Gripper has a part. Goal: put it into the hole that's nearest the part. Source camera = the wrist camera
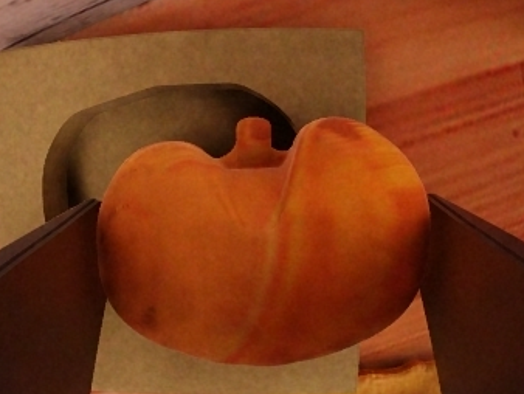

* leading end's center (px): (263, 236)
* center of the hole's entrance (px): (168, 193)
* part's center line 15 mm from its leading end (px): (263, 260)
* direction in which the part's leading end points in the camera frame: [-0.03, -0.19, 0.98]
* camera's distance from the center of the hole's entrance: 10.7 cm
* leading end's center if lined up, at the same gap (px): (156, 201)
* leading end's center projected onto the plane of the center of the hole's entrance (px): (263, 224)
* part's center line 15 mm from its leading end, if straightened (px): (262, 256)
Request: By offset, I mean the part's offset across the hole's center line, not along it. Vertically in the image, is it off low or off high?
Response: Low
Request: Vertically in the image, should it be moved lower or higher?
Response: Higher
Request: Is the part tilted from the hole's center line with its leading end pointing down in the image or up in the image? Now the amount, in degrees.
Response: up, 2°
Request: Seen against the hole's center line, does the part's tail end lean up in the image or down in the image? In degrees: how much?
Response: down, 2°
